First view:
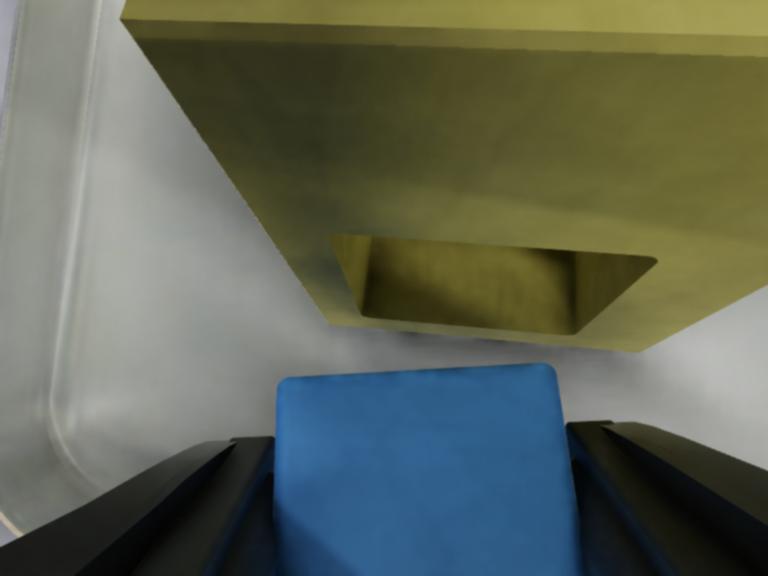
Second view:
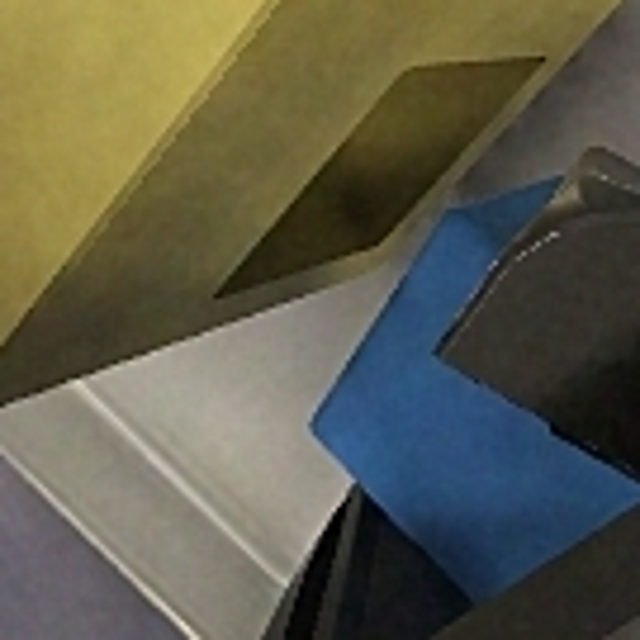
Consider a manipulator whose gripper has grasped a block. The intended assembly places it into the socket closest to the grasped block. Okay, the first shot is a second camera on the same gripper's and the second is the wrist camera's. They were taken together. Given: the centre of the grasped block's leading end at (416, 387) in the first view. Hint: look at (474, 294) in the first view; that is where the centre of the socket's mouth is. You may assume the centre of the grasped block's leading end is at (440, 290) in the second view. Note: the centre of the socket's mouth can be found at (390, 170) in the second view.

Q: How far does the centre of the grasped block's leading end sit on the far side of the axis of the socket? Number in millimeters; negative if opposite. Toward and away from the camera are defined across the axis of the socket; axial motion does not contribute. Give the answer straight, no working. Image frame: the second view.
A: 7.7

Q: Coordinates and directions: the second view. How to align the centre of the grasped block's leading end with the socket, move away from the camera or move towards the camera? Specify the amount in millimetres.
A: towards, 7.7 mm

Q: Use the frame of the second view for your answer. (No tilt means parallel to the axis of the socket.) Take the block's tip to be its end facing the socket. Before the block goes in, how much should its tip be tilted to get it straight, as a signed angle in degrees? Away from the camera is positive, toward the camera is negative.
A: -5°

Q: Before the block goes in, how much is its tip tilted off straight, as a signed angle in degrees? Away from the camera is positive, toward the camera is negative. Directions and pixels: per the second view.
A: +5°

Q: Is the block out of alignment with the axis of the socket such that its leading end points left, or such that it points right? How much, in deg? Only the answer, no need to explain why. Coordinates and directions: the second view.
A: left, 8°

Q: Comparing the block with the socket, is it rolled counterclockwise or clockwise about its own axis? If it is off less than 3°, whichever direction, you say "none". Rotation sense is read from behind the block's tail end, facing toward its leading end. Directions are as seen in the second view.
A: none

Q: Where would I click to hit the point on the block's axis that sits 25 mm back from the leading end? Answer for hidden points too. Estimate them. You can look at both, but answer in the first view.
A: (426, 557)

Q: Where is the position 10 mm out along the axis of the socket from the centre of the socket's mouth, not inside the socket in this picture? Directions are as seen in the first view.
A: (470, 354)

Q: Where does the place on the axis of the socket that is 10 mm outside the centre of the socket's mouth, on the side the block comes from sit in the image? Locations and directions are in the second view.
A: (436, 226)

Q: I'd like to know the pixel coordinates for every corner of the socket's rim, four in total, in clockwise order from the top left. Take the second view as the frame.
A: (406, 66), (550, 55), (378, 246), (206, 303)

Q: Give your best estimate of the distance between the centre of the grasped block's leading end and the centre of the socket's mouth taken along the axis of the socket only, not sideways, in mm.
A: 15.4 mm

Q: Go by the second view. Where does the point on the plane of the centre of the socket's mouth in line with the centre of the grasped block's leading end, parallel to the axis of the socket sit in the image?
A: (371, 206)

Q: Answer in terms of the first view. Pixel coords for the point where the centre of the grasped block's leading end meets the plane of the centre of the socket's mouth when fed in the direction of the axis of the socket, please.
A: (424, 298)

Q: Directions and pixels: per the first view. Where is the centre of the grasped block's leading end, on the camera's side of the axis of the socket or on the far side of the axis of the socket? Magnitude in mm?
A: far side, 4.1 mm

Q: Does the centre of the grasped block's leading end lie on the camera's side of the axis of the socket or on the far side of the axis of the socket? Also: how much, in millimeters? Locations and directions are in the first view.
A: far side, 4.1 mm

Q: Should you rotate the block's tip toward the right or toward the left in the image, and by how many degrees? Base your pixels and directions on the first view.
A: Toward the right, 9°

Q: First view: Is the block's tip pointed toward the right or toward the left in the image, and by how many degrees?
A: Toward the left, 9°
